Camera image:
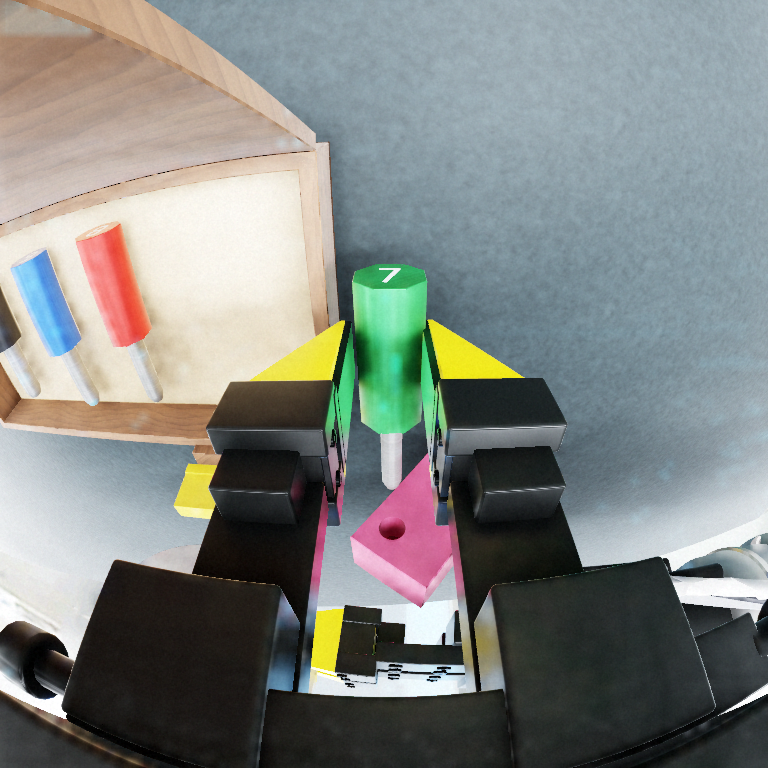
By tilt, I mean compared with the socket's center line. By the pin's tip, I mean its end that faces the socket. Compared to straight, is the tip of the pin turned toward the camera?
Yes
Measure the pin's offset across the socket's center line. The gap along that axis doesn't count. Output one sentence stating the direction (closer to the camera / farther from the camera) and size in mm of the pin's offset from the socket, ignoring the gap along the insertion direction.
The pin is 8.9 mm farther from the camera.
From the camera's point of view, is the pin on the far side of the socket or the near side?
The far side
